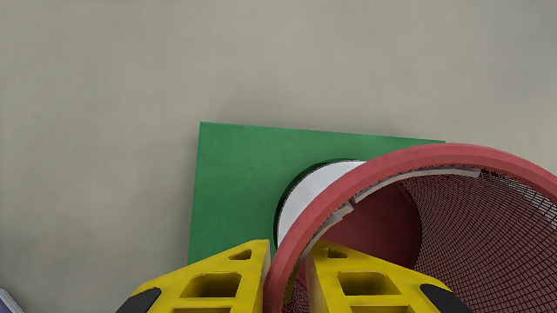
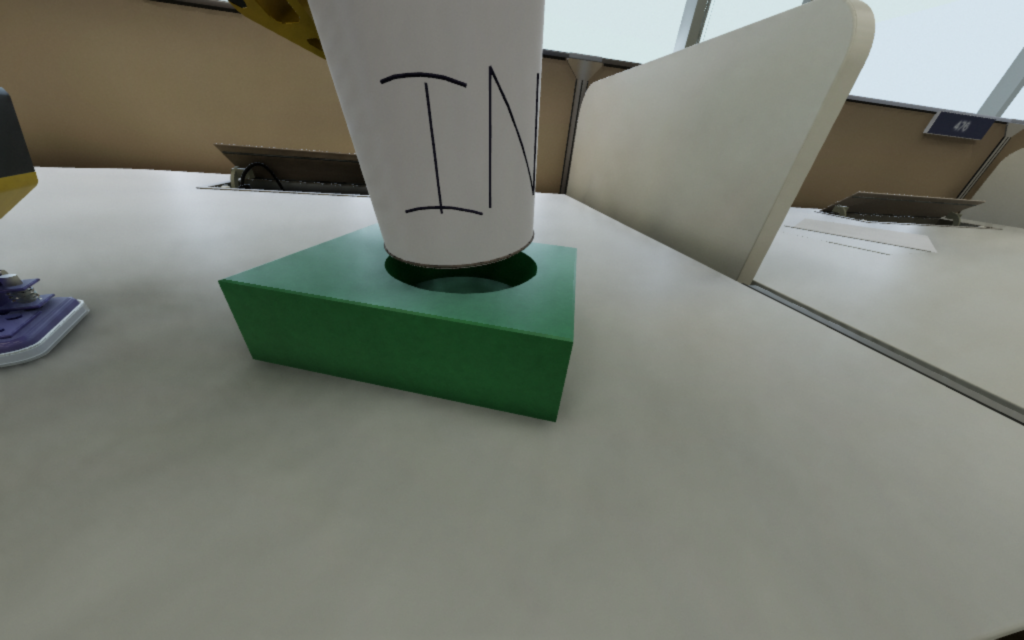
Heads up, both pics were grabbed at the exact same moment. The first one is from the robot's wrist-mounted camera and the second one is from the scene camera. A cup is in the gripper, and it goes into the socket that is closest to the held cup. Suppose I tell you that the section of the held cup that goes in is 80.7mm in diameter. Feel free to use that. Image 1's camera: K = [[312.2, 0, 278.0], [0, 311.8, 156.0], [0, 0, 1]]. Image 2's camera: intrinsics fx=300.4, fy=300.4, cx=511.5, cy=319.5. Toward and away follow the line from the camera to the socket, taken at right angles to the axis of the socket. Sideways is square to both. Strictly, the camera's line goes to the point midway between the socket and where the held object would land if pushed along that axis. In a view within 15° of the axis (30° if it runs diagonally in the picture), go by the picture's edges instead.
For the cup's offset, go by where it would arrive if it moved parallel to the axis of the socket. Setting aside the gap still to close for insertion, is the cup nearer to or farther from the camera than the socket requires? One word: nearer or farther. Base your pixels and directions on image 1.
nearer
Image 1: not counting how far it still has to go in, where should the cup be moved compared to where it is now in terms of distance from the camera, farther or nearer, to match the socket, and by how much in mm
farther, 1.3 mm
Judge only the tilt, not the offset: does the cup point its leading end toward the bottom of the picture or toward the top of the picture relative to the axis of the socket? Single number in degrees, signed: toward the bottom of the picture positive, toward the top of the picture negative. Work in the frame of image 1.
-8
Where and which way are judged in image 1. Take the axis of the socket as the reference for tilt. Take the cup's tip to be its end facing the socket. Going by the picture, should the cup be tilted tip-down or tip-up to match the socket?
tip-down
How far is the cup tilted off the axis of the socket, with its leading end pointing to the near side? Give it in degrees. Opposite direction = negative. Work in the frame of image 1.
-2
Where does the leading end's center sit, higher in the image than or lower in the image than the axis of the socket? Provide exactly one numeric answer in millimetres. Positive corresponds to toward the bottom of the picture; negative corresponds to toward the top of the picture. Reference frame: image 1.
+0.7
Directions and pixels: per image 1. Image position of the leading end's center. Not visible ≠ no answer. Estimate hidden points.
(349, 232)
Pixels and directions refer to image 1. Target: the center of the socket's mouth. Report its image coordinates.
(344, 229)
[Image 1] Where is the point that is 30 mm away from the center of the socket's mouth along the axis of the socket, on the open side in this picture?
(363, 236)
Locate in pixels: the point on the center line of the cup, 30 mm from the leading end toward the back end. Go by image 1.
(366, 249)
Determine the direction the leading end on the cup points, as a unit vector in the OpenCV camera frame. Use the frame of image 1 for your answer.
[-0.02, -0.01, 1.00]
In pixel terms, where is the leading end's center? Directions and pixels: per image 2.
(461, 237)
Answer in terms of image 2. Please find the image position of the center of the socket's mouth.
(464, 261)
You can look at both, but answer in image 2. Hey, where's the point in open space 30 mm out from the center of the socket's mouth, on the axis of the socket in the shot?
(463, 206)
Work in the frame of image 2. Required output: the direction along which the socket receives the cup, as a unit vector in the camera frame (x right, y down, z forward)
[-0.08, 0.86, 0.51]
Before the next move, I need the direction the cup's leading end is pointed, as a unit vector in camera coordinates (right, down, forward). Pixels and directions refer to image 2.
[0.02, 0.80, 0.60]
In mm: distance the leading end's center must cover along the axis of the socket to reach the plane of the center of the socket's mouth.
13.5 mm
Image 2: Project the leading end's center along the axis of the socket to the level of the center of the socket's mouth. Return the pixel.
(461, 261)
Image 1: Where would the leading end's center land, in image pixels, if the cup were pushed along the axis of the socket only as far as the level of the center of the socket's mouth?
(342, 229)
